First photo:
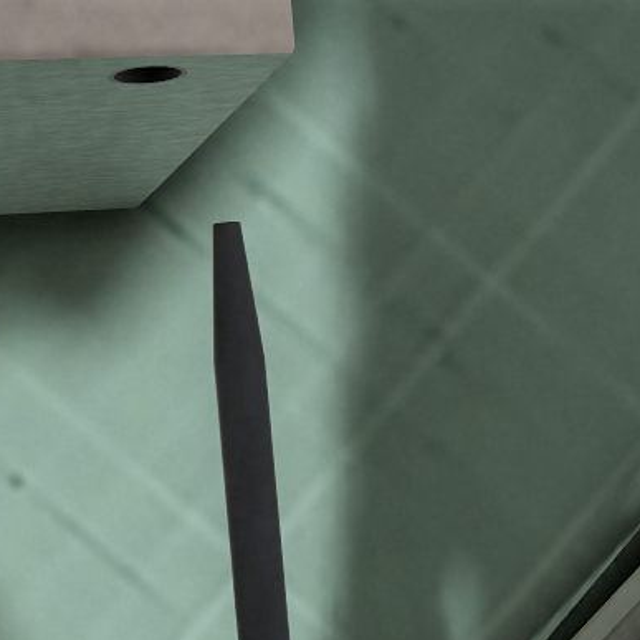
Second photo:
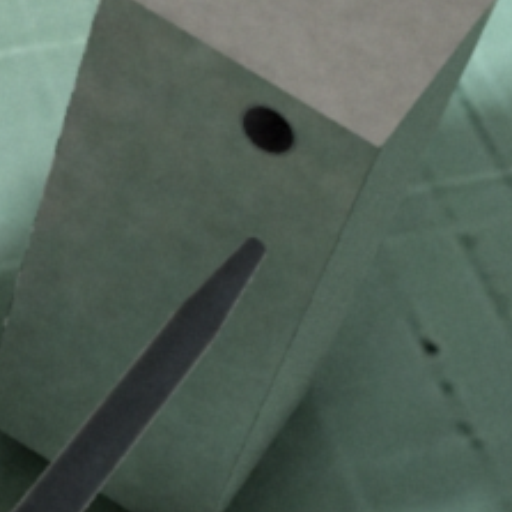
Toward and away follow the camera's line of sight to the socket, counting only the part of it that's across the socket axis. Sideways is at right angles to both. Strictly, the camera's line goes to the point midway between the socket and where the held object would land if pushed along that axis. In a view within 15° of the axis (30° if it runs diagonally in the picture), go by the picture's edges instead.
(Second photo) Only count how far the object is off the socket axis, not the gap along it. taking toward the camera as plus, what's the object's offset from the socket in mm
-1 mm
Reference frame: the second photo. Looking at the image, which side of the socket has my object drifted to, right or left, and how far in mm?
Right, 6 mm
